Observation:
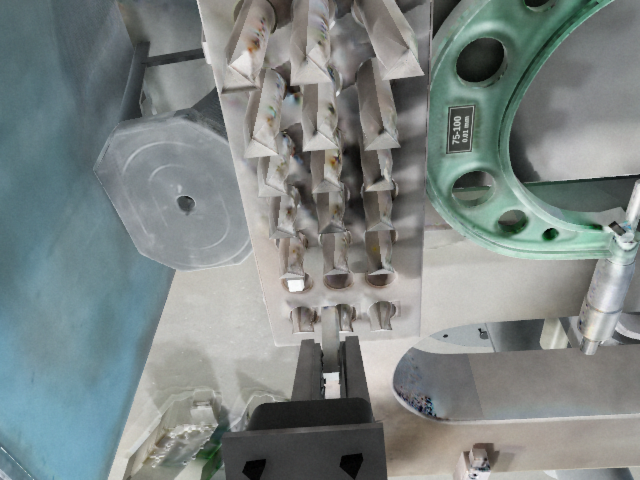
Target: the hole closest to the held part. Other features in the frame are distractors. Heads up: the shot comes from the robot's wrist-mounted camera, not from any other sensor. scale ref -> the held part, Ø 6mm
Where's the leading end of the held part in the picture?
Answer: (329, 310)
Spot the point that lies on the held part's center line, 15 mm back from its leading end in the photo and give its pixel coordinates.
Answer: (331, 346)
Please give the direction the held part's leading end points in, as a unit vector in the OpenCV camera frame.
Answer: [-0.02, -0.75, 0.66]
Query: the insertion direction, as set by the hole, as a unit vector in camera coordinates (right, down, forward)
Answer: [0.01, -0.63, 0.78]
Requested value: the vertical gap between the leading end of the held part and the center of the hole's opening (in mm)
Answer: 18.7
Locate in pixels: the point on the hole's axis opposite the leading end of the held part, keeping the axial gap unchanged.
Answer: (340, 314)
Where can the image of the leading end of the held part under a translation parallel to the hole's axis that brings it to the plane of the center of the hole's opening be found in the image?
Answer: (329, 276)
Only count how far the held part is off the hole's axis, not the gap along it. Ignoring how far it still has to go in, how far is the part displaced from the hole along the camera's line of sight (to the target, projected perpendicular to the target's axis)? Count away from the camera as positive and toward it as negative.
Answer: -2.0 mm
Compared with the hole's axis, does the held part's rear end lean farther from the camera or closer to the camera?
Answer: farther
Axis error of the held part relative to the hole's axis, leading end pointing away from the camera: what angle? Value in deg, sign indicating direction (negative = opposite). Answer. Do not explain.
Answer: -10.0
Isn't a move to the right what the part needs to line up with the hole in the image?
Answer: Yes
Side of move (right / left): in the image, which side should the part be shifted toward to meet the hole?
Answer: Right
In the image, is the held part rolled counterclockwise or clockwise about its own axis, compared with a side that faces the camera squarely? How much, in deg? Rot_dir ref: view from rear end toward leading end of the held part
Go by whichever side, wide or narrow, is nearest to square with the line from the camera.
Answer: 4.3° counterclockwise
